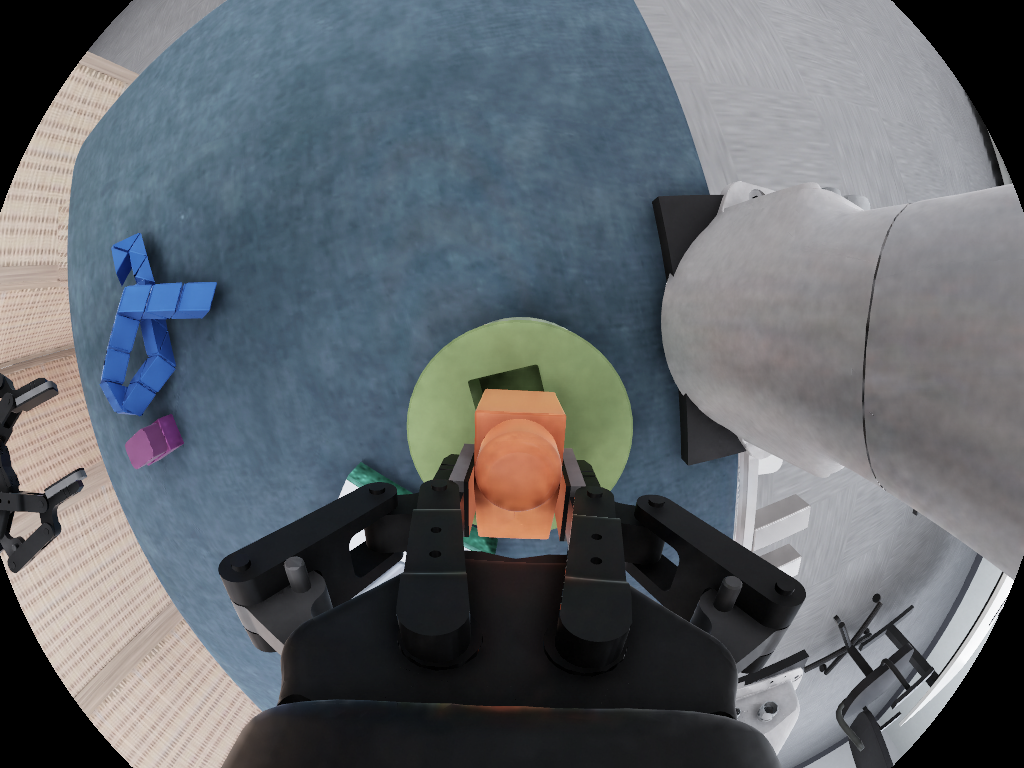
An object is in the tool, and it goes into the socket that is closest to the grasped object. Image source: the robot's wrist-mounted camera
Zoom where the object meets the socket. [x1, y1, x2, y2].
[380, 310, 660, 590]
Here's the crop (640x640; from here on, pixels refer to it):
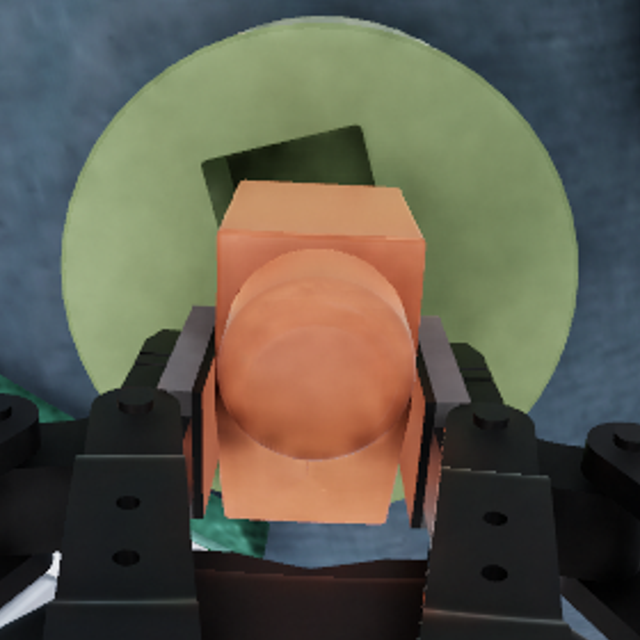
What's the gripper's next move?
Turn the object 16 deg counterclockwise, as seen from its back end. Move the object 0.0056 m toward the camera. Then push it straight in.
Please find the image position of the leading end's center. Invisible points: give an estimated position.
(314, 339)
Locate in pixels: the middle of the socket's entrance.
(318, 292)
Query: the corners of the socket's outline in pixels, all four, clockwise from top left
(199, 161), (360, 122), (427, 409), (280, 440)
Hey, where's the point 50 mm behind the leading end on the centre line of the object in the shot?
(307, 467)
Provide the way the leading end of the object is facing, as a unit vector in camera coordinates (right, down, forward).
[0.03, -0.19, 0.98]
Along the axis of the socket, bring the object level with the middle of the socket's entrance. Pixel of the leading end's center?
(315, 317)
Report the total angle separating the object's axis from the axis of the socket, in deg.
1 deg
